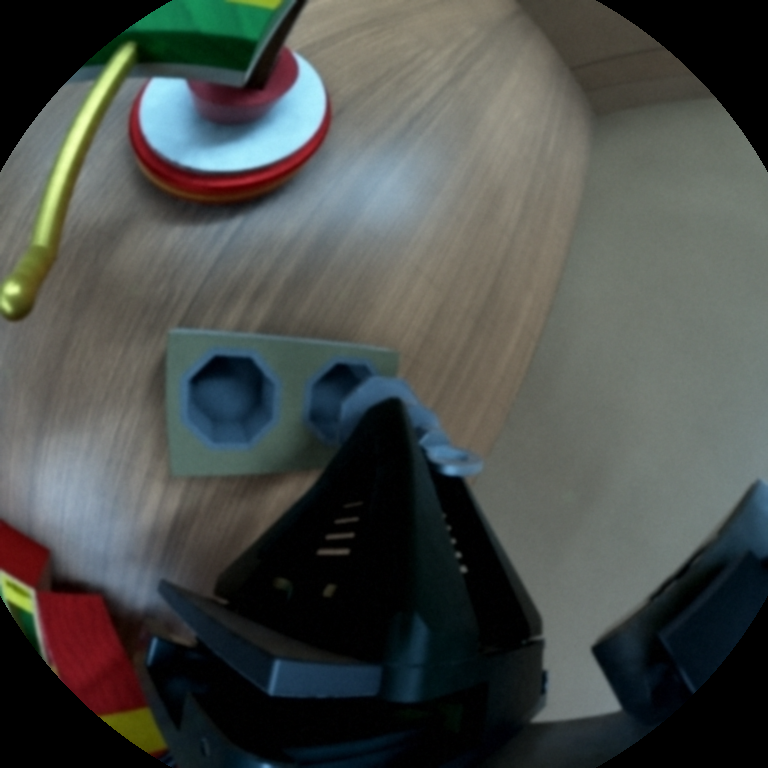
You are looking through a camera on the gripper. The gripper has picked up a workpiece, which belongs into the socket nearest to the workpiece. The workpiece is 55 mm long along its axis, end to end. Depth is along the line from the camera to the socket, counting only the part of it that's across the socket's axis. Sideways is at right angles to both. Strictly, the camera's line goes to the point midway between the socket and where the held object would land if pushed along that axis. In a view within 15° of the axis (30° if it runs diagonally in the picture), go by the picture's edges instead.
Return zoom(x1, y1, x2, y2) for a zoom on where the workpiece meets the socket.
zoom(270, 260, 580, 570)
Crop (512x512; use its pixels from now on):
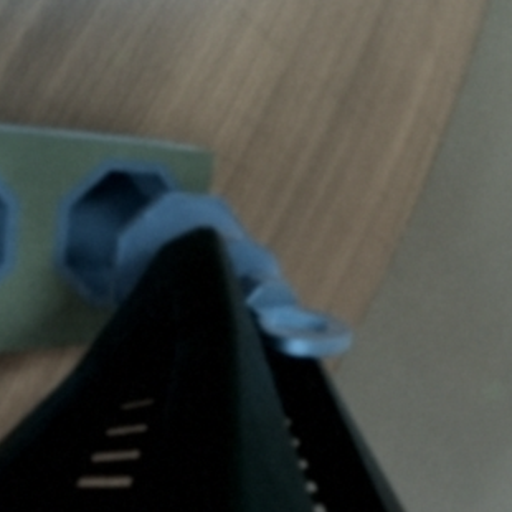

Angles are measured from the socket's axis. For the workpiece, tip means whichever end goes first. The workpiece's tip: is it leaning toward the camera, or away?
away

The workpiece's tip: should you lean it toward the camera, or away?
toward

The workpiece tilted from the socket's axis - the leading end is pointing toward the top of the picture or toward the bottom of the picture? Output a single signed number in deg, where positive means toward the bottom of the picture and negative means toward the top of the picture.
1

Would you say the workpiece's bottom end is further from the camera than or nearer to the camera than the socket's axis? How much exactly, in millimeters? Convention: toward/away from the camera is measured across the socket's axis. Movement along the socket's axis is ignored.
further, 2 mm

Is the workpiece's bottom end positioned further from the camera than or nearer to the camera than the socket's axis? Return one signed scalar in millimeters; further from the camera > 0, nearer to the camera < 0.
2

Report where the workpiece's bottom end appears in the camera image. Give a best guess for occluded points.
(179, 267)

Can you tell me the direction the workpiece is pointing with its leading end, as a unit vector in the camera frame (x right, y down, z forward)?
[-0.48, -0.14, 0.87]

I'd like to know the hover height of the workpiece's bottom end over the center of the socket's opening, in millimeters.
27 mm

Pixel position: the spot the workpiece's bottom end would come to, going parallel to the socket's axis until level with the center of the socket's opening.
(132, 239)

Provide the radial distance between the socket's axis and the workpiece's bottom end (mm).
2 mm
